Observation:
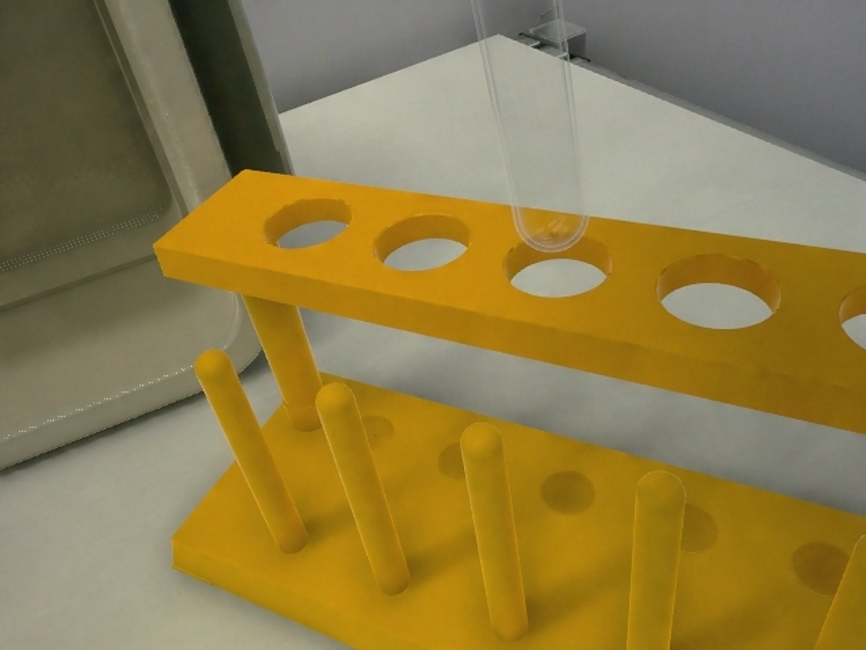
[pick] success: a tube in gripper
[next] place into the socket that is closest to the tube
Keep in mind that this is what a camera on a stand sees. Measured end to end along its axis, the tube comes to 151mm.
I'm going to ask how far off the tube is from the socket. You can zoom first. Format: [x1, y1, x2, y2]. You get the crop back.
[390, 0, 770, 380]
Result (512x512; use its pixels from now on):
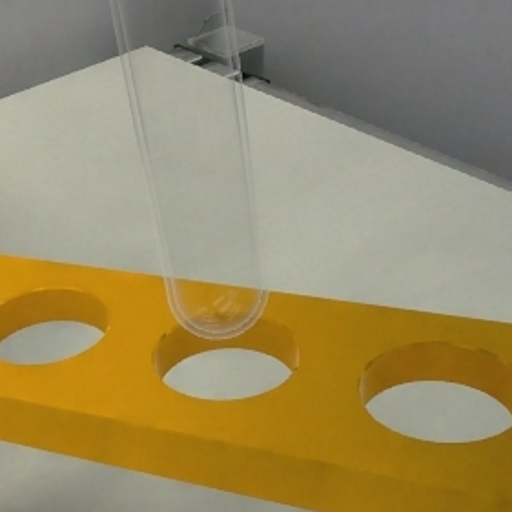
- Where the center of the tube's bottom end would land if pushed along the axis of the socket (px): [225, 352]
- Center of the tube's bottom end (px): [224, 332]
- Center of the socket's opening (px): [225, 353]
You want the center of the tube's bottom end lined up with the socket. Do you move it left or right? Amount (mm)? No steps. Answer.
0.0 mm
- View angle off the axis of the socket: 54°
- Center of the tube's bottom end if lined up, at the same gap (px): [224, 333]
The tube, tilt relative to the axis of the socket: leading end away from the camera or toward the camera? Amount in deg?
Toward, 5°
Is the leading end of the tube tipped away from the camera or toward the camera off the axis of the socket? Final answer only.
Toward
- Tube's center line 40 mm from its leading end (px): [181, 68]
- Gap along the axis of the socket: 3.8 mm
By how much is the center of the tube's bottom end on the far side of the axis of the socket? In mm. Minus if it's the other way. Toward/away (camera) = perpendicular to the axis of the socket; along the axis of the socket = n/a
0.2
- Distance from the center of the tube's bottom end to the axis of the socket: 0.2 mm
